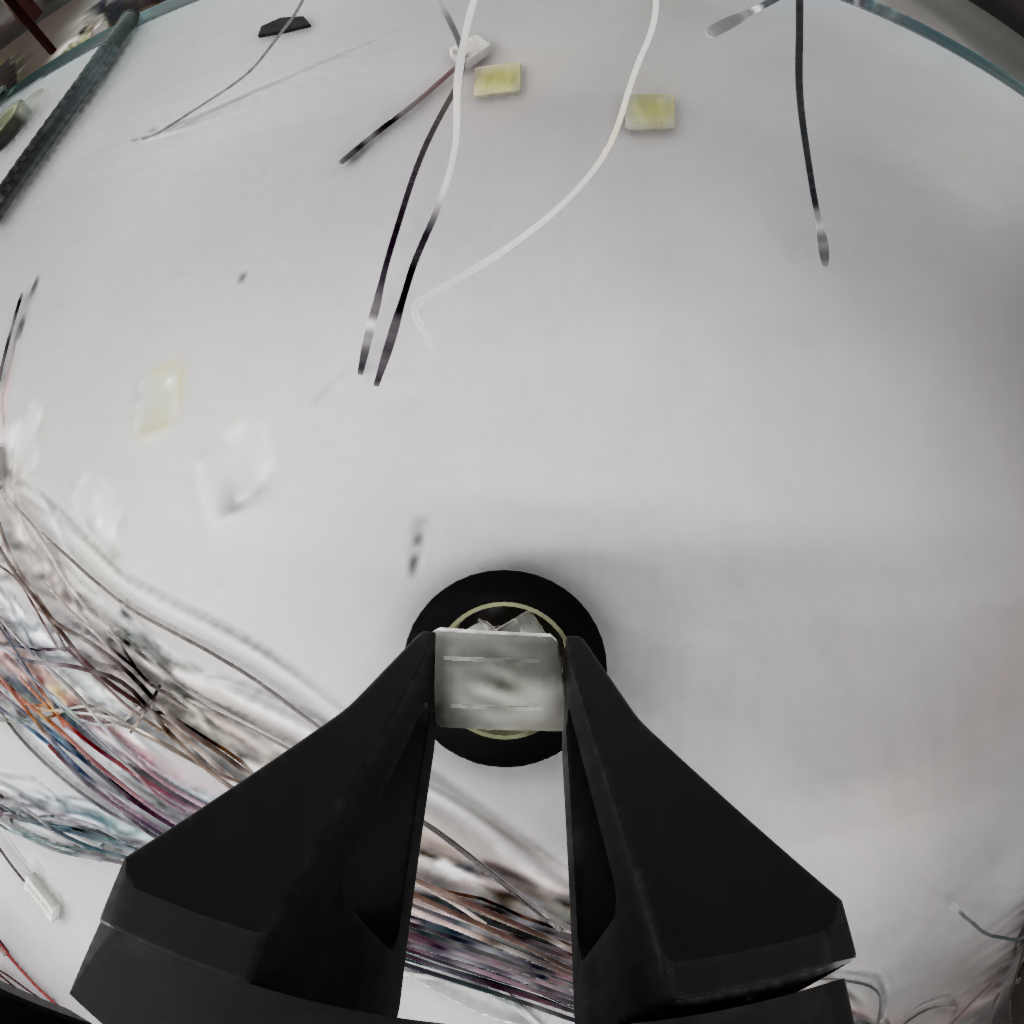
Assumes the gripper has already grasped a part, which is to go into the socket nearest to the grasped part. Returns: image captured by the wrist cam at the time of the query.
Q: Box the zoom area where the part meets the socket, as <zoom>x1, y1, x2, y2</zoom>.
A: <zoom>390, 530, 660, 800</zoom>
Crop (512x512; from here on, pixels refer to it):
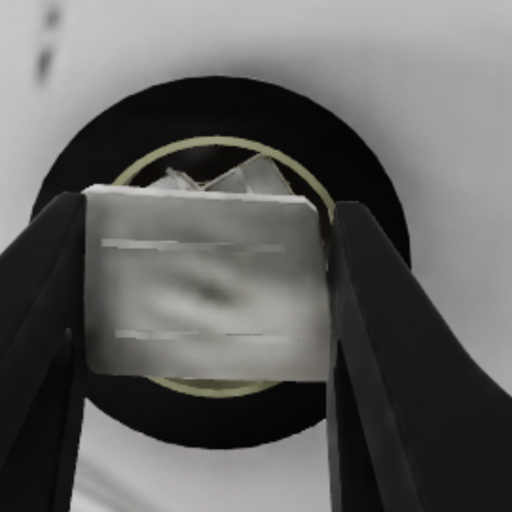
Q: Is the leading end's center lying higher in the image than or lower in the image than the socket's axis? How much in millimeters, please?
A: Higher, 5.2 mm
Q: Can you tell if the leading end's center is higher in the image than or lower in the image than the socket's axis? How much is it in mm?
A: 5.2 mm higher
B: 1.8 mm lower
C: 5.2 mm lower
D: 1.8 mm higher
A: A
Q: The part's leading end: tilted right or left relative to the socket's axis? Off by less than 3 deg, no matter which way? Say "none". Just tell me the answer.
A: none
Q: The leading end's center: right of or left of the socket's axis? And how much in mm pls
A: Right, 0.6 mm
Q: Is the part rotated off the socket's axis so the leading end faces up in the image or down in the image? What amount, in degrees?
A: Down, 2 deg
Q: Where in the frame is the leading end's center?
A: [211, 276]
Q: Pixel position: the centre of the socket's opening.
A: [216, 270]
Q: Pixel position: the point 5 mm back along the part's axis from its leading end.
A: [209, 283]
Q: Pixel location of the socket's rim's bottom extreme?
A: [216, 391]
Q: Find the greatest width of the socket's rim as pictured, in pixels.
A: 254 px
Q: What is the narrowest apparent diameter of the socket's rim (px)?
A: 244 px
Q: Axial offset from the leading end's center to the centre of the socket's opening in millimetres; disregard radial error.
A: Can't tell exactly from nearly end-on: about 20 to 36 mm. A side view would help.
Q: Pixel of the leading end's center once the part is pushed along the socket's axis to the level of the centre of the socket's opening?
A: [220, 235]
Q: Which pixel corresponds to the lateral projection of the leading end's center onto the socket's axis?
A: [206, 319]
